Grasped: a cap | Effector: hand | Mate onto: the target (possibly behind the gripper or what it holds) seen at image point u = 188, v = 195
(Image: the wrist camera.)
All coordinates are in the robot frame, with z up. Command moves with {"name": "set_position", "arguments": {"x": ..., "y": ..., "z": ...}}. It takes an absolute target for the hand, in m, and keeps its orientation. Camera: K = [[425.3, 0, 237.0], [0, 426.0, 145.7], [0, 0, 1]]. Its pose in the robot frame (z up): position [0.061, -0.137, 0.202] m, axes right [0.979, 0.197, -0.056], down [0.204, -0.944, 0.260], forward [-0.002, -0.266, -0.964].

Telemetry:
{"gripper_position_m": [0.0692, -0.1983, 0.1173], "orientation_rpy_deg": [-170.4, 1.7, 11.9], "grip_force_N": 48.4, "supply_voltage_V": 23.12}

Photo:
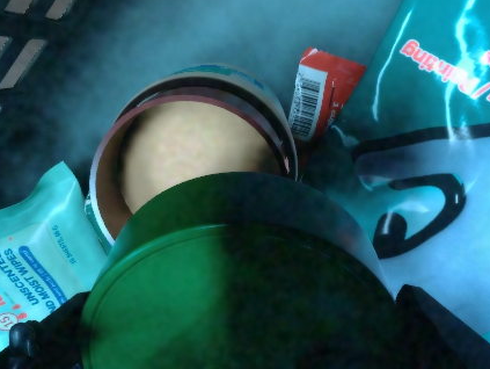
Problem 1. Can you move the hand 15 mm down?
{"name": "set_position", "arguments": {"x": 0.0692, "y": -0.1983, "z": 0.1023}}

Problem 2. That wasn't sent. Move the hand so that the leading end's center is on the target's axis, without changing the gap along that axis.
{"name": "set_position", "arguments": {"x": 0.0495, "y": -0.1856, "z": 0.1173}}
